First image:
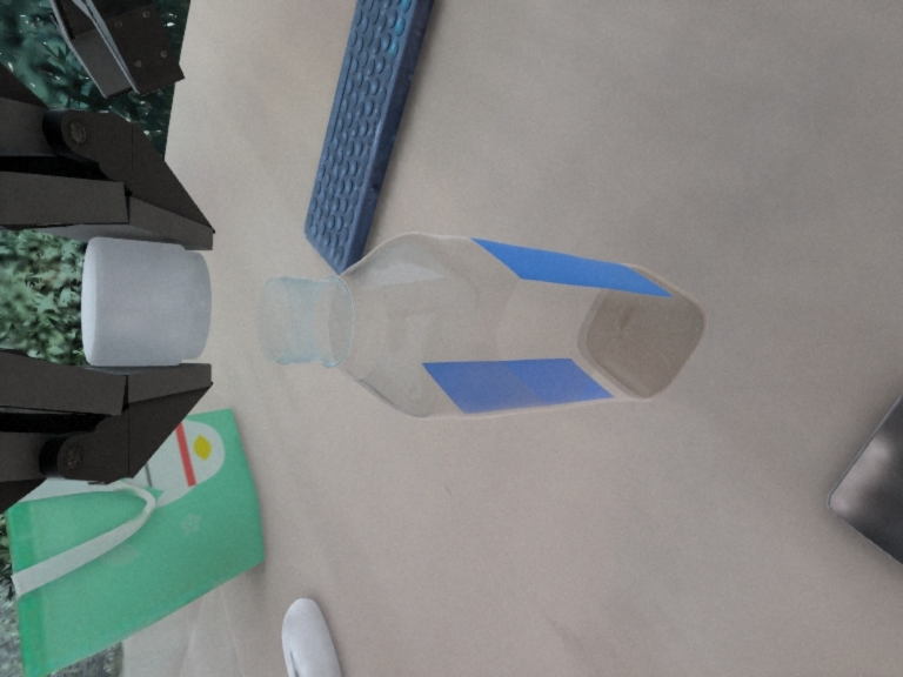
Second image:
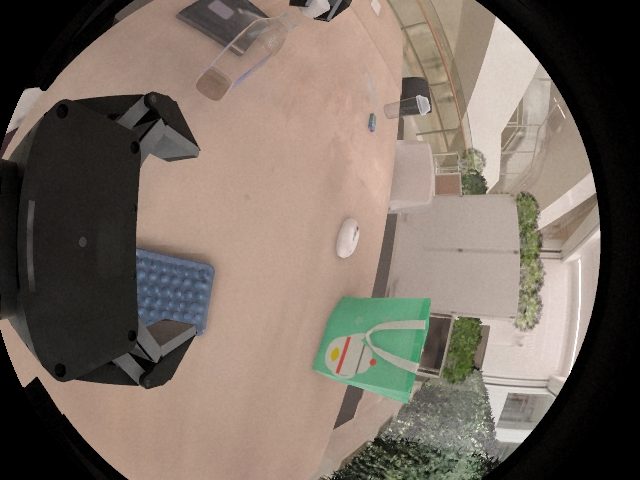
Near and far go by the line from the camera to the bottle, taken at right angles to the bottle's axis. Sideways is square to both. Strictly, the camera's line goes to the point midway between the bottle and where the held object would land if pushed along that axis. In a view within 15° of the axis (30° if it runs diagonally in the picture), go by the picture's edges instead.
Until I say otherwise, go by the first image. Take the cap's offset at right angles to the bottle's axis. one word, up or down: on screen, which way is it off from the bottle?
up
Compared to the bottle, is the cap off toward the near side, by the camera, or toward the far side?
Toward the far side, 2.0 mm.
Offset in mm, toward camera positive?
-2.0 mm
